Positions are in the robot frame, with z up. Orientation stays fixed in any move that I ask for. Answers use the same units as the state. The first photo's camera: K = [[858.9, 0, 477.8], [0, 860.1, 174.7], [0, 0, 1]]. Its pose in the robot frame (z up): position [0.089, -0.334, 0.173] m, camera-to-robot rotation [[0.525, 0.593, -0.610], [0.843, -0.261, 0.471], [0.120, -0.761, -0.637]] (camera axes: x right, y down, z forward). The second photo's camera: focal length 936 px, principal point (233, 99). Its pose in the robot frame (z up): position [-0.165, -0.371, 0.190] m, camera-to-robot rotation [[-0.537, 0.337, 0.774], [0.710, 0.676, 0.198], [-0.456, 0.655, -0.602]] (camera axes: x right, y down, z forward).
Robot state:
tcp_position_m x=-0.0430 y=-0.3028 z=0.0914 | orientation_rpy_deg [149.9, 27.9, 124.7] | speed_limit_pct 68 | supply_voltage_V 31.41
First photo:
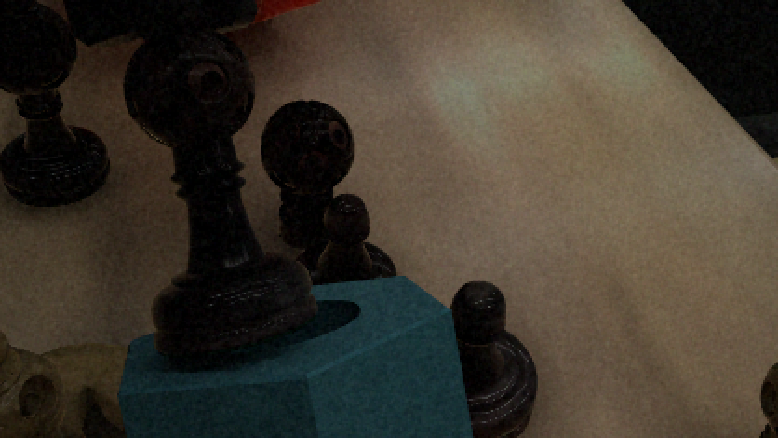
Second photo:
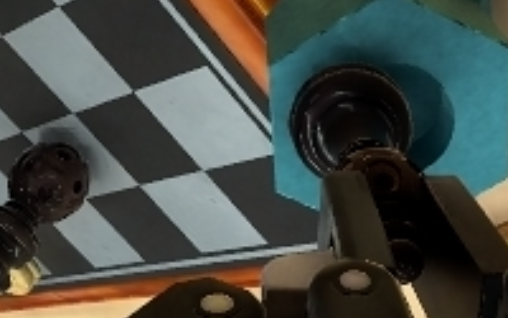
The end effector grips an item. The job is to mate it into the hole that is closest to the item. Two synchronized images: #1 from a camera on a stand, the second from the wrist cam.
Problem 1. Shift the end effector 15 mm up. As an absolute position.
x=-0.0430 y=-0.3028 z=0.1064
